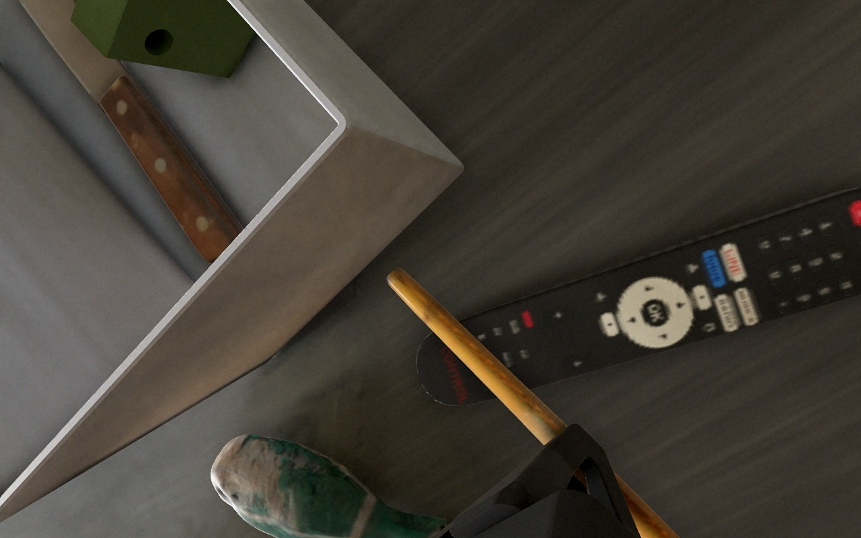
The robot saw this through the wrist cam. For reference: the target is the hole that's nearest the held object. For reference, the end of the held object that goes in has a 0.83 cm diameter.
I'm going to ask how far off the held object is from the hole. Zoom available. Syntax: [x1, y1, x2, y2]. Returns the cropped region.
[60, 0, 450, 390]
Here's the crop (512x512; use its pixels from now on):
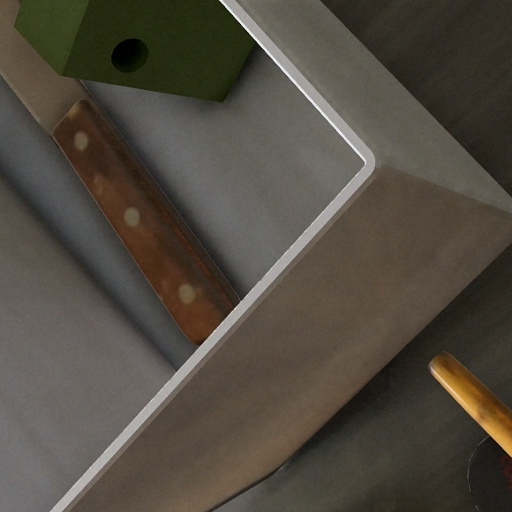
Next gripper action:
Move the held object 0.33 cm left and 0.60 cm towards the camera. Then push it straight in.
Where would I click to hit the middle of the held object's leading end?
(435, 358)
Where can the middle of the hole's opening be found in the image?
(130, 55)
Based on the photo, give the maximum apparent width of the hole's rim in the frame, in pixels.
39 px
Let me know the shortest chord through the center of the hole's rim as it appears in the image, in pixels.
32 px
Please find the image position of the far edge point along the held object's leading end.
(436, 359)
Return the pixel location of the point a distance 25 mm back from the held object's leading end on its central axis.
(499, 421)
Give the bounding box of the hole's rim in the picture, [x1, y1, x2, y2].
[111, 38, 148, 72]
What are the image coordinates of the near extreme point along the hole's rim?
(118, 43)
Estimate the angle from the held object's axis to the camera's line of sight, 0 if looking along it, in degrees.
83.0°
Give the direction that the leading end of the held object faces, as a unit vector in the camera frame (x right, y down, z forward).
[-0.71, -0.70, 0.07]
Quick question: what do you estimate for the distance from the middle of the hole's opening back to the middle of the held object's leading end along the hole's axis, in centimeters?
12.28 cm
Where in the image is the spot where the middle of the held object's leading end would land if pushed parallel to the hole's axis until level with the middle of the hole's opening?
(151, 61)
